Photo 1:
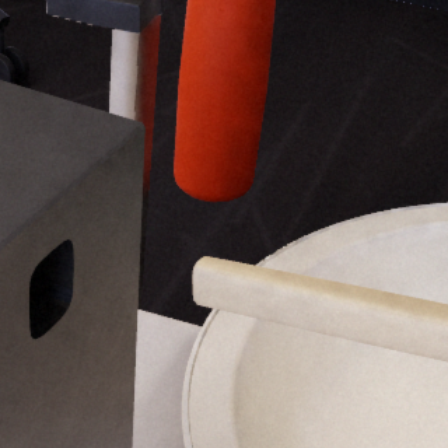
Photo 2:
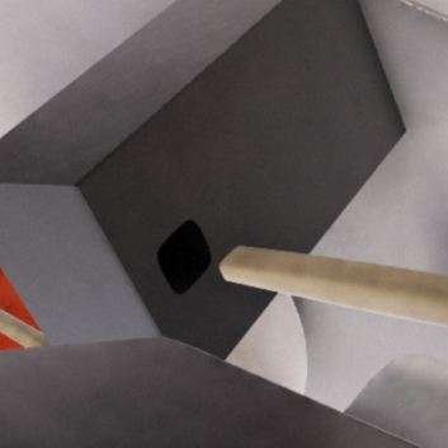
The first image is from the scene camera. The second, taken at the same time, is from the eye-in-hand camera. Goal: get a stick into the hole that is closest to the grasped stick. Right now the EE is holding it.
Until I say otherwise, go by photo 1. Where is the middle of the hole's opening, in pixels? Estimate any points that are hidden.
(52, 289)
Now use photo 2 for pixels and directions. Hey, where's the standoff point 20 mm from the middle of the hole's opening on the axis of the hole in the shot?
(279, 266)
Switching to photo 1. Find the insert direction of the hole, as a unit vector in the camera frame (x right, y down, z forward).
[-0.89, -0.34, 0.29]
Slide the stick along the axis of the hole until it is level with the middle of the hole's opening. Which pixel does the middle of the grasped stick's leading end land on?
(71, 236)
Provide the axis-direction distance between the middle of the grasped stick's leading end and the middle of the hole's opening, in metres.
0.0163
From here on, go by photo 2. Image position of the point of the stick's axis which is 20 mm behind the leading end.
(333, 280)
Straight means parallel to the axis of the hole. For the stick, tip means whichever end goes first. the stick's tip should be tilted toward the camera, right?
yes
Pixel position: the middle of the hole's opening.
(185, 257)
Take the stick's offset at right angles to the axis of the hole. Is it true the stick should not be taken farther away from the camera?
No
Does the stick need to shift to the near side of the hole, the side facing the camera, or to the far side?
far
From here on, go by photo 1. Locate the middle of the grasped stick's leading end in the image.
(197, 279)
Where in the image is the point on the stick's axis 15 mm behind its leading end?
(325, 307)
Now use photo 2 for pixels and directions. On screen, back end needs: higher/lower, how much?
Higher, 2.5°
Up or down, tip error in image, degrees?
Up 2.5°
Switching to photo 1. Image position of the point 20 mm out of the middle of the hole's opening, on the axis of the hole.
(207, 344)
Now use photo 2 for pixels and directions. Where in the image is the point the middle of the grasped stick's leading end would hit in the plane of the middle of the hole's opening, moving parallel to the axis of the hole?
(155, 254)
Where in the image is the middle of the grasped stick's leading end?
(231, 262)
